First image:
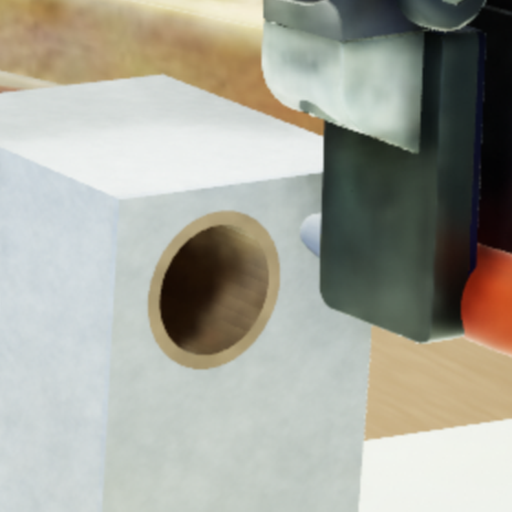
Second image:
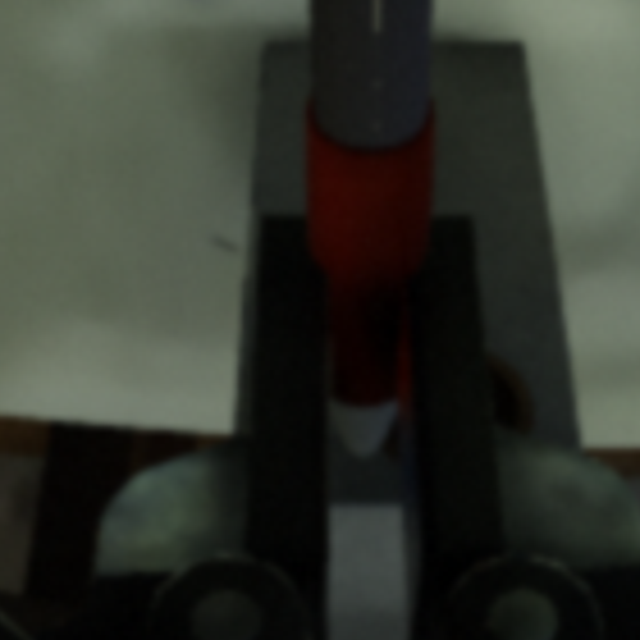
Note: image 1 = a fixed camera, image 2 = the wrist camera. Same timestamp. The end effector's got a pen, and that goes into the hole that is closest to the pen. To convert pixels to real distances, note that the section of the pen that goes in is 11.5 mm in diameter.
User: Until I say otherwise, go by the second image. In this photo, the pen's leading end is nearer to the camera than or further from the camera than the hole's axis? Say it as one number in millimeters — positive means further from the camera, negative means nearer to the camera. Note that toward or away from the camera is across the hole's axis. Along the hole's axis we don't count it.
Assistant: -8.7

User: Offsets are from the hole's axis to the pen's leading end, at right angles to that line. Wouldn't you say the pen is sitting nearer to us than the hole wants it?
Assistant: Yes

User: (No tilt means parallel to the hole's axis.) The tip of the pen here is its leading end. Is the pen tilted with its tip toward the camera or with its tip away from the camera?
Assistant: It's tilted 2° with its tip away from the camera.

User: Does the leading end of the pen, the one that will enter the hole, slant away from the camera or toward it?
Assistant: away

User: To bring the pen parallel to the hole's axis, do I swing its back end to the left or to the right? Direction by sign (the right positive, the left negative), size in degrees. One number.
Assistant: 0

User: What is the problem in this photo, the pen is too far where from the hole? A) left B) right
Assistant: A

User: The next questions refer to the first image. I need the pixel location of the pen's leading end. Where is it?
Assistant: (311, 230)

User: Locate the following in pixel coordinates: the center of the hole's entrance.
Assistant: (214, 290)

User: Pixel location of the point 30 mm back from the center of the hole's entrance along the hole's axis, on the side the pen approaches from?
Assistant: (361, 356)

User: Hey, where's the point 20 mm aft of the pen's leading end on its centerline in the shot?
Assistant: (411, 265)

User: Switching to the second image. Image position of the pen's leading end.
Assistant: (362, 441)

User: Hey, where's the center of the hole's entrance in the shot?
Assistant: (450, 409)

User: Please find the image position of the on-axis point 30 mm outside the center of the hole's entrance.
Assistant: (467, 249)

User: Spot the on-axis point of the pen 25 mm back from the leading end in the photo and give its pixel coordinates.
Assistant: (365, 315)

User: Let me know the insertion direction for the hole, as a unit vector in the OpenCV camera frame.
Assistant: [-0.01, 0.79, 0.61]

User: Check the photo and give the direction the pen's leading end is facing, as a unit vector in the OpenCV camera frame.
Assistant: [-0.01, 0.76, 0.64]

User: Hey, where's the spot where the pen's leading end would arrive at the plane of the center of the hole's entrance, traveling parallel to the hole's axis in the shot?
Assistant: (362, 464)

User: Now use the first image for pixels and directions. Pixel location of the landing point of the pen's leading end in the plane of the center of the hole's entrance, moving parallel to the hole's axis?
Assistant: (287, 220)

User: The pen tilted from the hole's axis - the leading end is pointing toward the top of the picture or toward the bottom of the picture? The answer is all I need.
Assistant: down

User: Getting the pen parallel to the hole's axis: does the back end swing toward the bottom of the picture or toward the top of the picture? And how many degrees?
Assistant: 2 degrees down
